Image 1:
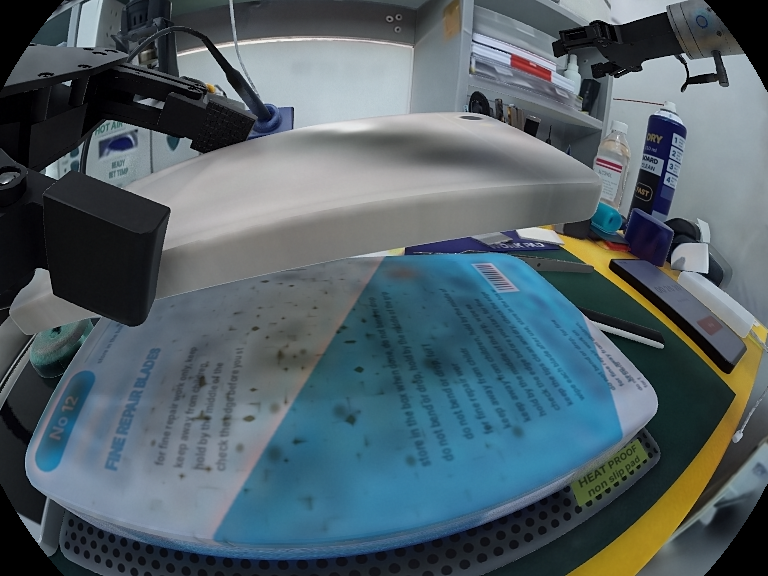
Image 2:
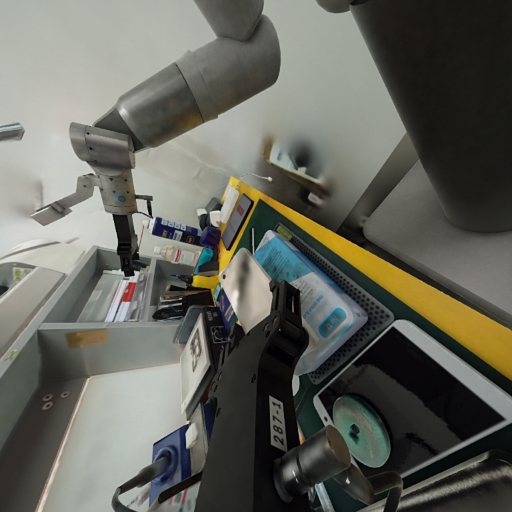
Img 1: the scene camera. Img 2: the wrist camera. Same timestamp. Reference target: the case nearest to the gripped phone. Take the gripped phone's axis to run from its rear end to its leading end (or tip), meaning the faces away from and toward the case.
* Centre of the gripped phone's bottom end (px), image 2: [258, 301]
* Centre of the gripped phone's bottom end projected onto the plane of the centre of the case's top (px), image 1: [275, 319]
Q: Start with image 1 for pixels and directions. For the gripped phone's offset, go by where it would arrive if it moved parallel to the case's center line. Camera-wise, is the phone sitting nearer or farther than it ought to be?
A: farther
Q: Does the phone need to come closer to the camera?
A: Yes.
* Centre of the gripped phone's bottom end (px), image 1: [258, 197]
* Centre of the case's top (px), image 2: [278, 287]
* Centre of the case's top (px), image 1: [336, 340]
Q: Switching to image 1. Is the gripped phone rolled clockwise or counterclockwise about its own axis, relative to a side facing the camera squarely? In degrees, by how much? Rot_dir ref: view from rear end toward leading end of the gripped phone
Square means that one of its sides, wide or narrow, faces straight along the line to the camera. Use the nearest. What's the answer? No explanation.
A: Clockwise, 16°
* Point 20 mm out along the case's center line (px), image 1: [334, 276]
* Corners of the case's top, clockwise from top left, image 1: [136, 272], [514, 252], [669, 403], [12, 475]
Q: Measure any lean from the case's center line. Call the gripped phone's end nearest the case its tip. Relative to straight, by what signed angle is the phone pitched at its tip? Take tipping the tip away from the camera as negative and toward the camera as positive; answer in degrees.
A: -9°
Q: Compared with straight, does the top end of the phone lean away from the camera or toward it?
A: toward
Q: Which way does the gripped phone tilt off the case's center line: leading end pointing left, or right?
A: Right
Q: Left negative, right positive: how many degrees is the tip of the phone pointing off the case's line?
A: 10°
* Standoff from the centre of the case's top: 37.1 mm
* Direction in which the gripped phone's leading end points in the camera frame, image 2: [0.64, 0.25, 0.72]
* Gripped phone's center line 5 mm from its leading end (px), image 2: [255, 301]
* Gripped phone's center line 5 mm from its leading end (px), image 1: [252, 179]
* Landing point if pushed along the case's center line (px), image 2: [280, 303]
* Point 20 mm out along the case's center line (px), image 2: [267, 285]
